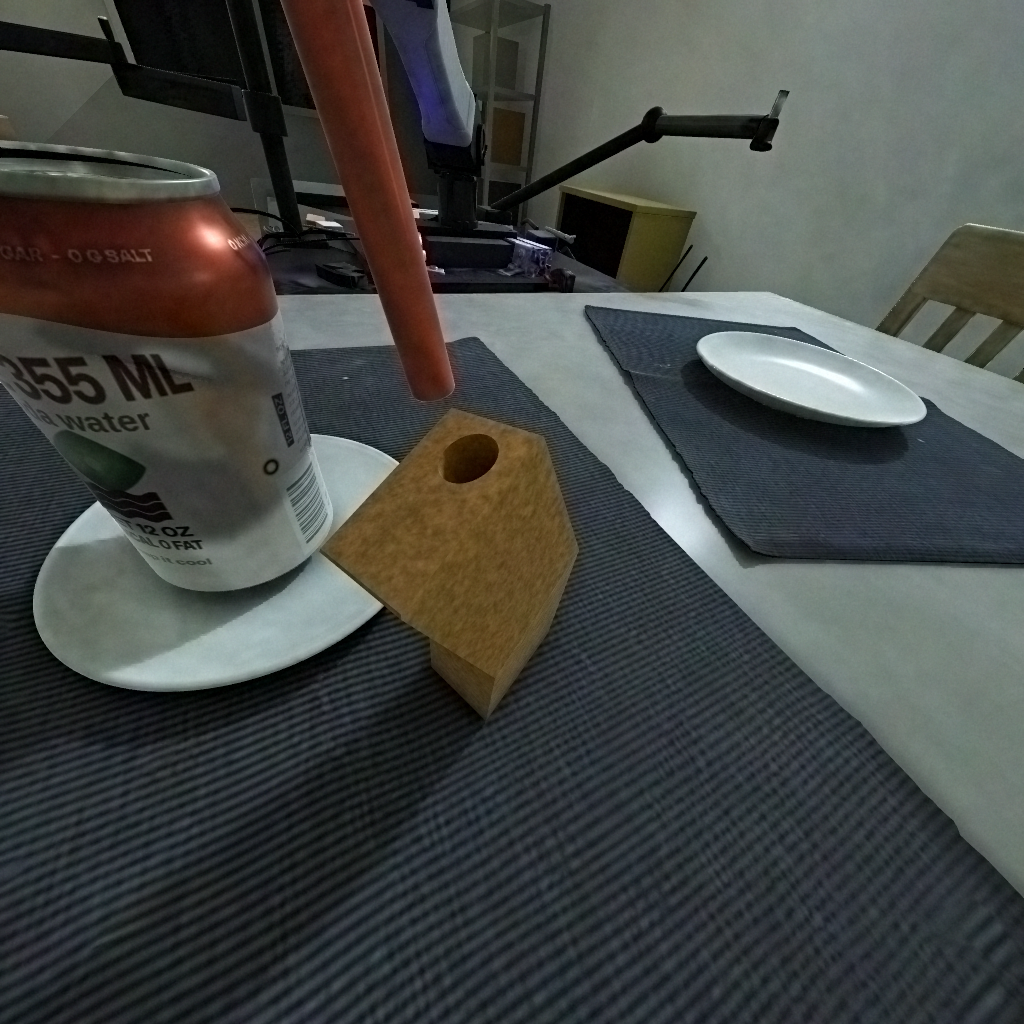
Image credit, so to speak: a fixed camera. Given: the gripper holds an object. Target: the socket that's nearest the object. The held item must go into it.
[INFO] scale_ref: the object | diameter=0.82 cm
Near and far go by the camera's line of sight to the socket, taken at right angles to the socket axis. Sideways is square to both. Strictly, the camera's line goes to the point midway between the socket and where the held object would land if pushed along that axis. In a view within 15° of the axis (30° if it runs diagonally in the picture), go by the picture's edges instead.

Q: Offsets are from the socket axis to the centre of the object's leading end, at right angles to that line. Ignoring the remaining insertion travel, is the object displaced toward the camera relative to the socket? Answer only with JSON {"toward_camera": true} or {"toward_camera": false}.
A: {"toward_camera": false}
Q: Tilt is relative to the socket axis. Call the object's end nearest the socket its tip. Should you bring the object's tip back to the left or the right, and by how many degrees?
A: The right, 13°
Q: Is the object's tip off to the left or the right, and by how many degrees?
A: The left, 13°
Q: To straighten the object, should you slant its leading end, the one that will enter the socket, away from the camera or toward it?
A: away
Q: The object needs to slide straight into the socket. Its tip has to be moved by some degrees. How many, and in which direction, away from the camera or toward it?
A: 6 degrees, away from the camera.
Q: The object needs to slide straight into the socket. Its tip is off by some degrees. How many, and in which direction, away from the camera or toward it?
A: 6 degrees, toward the camera.
